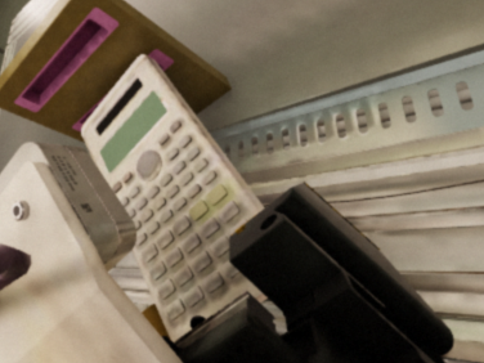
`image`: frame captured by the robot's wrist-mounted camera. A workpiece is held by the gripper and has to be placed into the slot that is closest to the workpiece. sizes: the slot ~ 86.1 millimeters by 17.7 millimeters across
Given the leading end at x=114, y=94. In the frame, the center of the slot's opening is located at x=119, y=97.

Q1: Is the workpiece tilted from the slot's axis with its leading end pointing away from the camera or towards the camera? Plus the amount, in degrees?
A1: 4° away
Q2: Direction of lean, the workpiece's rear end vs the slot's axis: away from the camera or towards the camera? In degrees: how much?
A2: 4° towards
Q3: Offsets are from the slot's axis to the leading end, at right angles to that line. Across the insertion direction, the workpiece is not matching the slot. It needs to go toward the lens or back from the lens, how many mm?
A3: Back from the lens, 14 mm.
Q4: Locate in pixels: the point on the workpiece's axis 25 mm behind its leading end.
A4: x=125, y=115
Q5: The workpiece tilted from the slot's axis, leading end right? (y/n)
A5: no
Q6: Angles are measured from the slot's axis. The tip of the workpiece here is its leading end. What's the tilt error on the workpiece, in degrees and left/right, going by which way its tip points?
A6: 13° left
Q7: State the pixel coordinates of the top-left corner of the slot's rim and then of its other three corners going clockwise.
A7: x=78, y=122, x=148, y=57, x=164, y=67, x=94, y=129
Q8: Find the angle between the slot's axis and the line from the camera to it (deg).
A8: 46
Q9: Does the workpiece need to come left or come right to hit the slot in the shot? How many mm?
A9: Right, 4 mm
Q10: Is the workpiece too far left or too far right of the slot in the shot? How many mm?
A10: Left, 4 mm
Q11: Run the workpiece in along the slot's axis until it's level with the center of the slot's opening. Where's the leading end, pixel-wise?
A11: x=112, y=85
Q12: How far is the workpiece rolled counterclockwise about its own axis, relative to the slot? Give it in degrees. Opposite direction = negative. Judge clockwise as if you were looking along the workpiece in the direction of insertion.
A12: 0
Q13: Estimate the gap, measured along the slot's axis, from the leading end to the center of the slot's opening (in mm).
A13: 10
